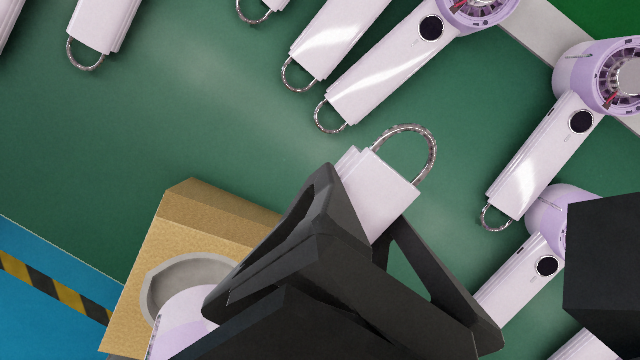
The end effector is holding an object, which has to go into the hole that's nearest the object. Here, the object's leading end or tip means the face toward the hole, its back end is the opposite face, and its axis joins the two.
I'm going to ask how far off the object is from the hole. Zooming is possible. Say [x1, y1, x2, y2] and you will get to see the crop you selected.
[130, 140, 350, 360]
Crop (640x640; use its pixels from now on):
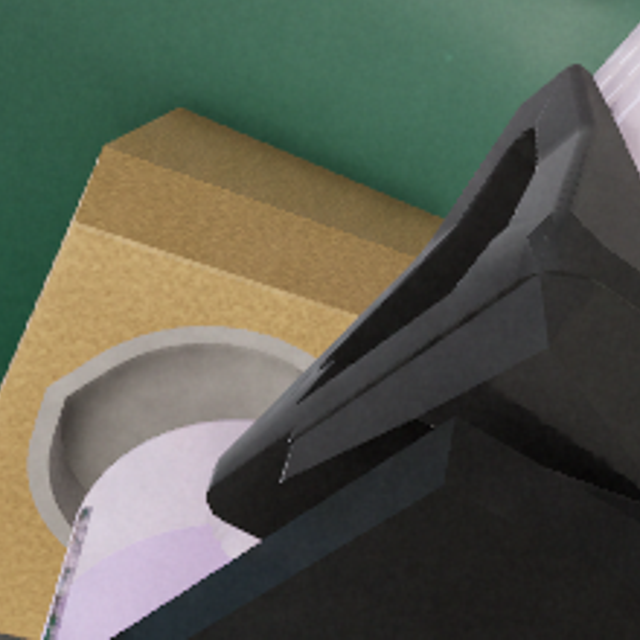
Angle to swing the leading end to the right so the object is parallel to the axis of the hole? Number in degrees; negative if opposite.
-1.3
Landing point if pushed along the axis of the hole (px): (244, 431)
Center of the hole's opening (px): (203, 465)
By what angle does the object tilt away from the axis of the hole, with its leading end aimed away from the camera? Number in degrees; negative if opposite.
-1.1
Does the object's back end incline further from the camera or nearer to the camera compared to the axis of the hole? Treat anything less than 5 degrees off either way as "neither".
neither
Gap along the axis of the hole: 35 mm
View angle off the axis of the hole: 39.4 degrees
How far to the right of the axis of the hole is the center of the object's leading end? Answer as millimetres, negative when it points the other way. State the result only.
+8
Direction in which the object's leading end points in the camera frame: [-0.17, -0.40, 0.90]
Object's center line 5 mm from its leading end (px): (233, 556)
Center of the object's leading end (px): (235, 538)
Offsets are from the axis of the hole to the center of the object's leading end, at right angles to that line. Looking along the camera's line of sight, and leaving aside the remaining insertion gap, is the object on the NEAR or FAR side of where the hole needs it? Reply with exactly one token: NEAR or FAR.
NEAR
